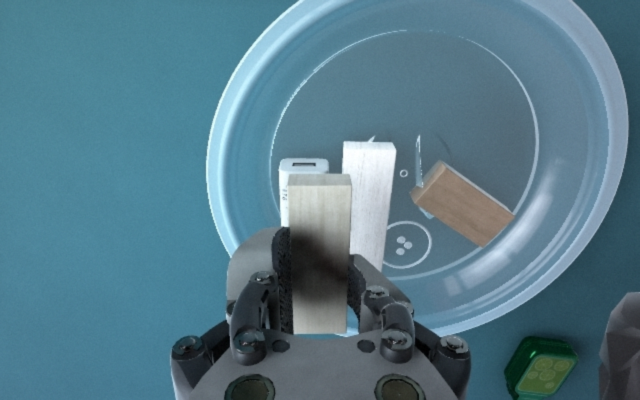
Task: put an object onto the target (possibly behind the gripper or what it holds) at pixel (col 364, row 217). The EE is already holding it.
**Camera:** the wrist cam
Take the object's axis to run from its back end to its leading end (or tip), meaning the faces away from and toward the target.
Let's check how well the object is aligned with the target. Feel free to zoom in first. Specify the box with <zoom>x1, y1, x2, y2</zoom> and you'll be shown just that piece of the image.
<zoom>240, 80, 500, 340</zoom>
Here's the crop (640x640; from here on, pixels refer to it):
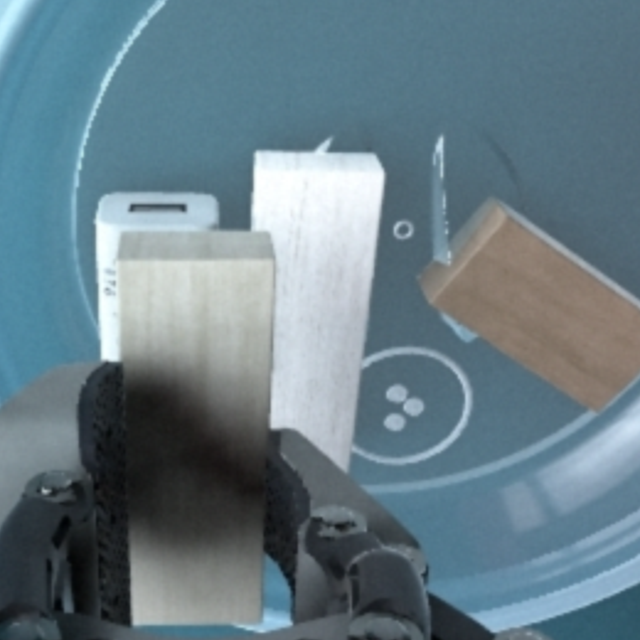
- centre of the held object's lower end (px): (195,422)
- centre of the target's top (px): (307,339)
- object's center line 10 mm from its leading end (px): (195,448)
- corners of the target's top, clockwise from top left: (257,168), (387,171), (349,482), (240,480)
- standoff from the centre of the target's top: 37.9 mm
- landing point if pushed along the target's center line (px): (194,335)
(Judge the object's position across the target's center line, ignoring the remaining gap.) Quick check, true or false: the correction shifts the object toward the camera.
False
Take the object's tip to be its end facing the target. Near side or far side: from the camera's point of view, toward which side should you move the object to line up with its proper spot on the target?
Far side
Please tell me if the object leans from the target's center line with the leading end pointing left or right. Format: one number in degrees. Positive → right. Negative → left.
0
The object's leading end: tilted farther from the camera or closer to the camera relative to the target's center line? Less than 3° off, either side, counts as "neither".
neither
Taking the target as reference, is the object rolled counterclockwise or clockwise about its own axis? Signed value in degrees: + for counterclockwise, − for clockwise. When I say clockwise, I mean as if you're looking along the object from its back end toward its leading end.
+1
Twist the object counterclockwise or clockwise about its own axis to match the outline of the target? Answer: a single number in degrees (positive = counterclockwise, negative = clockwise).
-1
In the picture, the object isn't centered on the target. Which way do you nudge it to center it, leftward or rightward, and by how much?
Rightward, 28.5 mm
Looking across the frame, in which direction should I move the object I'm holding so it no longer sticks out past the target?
To the right.
